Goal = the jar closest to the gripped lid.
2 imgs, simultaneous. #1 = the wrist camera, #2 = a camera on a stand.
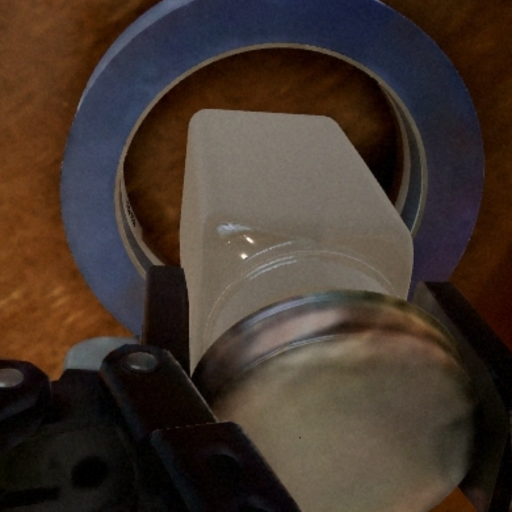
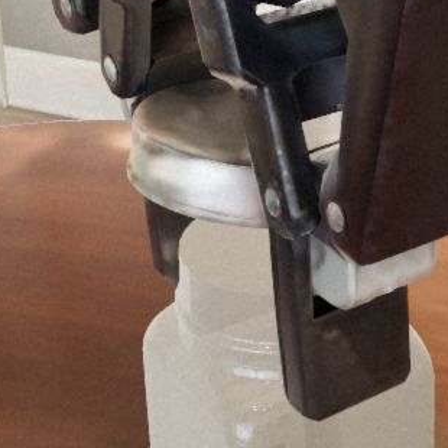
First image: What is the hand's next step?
Swing the gripped lid's rear end 9° towards the camera, pivoting on its leading end. Shift the gripped lid 4.9 mm away from the camera. Then guide it straight on.

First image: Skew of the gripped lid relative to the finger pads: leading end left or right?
left
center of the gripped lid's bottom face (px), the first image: (323, 401)
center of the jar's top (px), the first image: (314, 376)
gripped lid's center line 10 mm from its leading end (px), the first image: (336, 446)
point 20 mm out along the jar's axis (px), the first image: (335, 444)
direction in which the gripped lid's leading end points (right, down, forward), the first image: [0.00, -0.54, 0.84]
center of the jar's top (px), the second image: (280, 240)
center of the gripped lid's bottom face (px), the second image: (258, 176)
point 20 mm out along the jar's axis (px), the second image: (276, 140)
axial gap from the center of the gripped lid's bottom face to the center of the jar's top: 15.0 mm
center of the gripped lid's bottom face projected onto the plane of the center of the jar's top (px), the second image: (262, 251)
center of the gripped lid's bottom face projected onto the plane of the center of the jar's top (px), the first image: (309, 353)

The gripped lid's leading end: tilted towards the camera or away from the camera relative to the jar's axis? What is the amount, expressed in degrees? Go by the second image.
towards, 6°

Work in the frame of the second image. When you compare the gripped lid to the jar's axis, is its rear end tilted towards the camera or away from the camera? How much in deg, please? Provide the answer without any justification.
away, 6°

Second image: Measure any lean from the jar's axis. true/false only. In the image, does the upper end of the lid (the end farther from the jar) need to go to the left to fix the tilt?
true

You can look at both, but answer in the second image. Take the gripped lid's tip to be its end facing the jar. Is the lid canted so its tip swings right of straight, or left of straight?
Left
